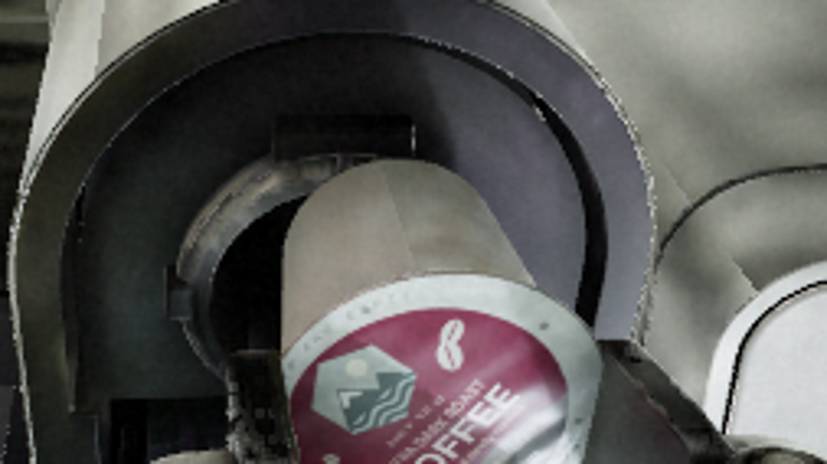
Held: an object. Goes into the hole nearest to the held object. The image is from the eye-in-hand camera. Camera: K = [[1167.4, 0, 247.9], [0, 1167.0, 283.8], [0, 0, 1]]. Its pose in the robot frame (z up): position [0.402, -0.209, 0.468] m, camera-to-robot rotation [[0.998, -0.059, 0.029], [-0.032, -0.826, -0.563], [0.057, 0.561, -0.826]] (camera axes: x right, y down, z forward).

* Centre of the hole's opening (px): [337, 301]
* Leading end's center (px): [388, 251]
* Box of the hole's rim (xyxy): [212, 190, 462, 397]
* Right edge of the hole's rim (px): [463, 270]
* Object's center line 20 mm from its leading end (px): [406, 317]
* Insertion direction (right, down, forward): [-0.06, -0.56, 0.83]
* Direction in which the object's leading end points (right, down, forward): [-0.05, -0.56, 0.83]
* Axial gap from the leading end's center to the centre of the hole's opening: 1.1 mm
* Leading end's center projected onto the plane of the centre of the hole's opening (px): [387, 247]
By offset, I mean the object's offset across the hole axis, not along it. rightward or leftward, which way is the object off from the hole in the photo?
rightward
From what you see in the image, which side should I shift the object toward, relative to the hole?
The left
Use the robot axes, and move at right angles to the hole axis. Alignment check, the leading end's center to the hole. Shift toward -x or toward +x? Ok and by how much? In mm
8.8 mm -x
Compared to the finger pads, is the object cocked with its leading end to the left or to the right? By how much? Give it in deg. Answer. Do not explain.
0°
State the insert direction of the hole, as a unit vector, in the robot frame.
[0.00, 0.00, -1.00]
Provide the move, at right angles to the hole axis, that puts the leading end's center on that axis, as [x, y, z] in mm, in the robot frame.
[-8.8, -10.9, 0.0]
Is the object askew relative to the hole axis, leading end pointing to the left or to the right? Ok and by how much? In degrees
1° right
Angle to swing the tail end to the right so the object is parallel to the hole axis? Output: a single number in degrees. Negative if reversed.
1
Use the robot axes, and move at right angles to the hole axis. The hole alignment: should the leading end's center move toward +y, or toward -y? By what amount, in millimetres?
10.9 mm -y
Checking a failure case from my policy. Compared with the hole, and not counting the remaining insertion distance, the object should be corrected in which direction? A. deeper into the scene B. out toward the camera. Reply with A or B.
A
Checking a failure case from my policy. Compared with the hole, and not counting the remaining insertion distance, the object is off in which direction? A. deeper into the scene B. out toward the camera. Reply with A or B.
B
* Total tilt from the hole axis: 1°
